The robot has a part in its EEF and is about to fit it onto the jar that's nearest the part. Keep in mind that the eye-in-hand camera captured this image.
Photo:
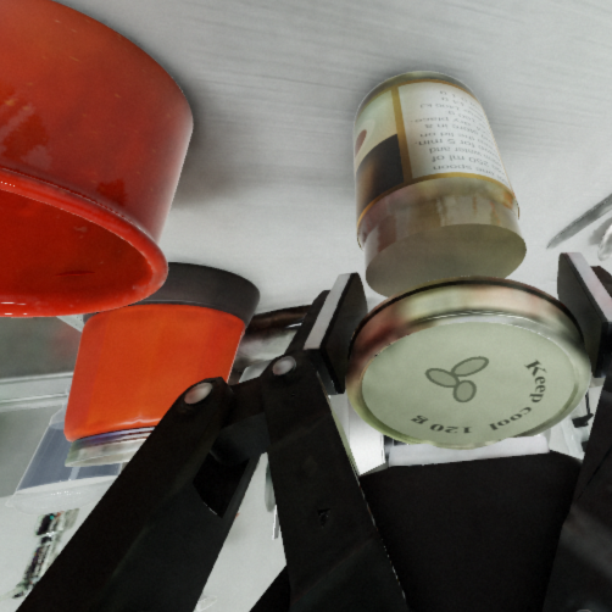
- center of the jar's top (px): (447, 269)
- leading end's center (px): (466, 361)
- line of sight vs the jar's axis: 64°
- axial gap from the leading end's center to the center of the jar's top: 39.3 mm
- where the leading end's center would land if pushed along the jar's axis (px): (445, 256)
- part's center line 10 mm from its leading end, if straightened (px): (473, 395)
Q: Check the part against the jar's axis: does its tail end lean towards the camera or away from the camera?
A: towards
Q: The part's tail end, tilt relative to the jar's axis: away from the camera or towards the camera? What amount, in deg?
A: 24° towards
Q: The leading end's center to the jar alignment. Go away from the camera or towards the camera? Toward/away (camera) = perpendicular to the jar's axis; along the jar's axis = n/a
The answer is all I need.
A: away
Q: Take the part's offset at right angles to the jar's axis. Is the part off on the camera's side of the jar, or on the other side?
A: the camera's side
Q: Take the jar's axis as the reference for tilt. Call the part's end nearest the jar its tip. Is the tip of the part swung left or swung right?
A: It's swung right.
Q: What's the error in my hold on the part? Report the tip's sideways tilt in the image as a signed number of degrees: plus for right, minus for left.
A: 6°
